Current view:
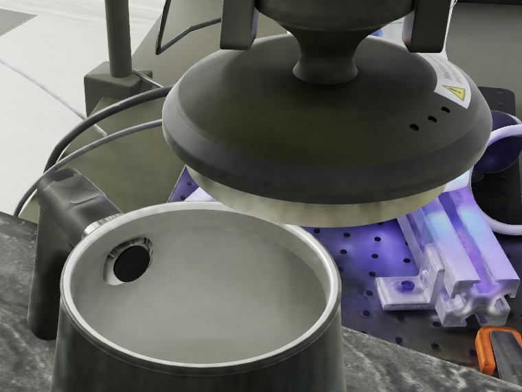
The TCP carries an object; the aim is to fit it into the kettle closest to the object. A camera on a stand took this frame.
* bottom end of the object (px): (314, 155)
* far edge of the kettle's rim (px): (208, 203)
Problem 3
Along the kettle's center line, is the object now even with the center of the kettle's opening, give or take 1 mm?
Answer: no
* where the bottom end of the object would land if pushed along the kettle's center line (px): (301, 258)
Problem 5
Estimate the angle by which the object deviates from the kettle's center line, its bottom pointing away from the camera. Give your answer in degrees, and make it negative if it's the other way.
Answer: 0
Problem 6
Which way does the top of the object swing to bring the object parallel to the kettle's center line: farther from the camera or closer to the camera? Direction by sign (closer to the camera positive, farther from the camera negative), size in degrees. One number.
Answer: 0
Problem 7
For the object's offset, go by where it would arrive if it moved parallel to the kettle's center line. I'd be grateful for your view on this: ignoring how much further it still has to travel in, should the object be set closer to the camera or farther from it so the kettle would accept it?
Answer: closer
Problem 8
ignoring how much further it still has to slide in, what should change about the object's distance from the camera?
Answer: make it closer
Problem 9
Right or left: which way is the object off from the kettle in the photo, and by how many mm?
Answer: Right, 29.4 mm
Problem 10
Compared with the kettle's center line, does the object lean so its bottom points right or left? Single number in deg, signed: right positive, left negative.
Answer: 0
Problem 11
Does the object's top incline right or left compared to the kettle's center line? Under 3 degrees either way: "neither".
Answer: neither
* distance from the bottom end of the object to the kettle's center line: 31.2 mm
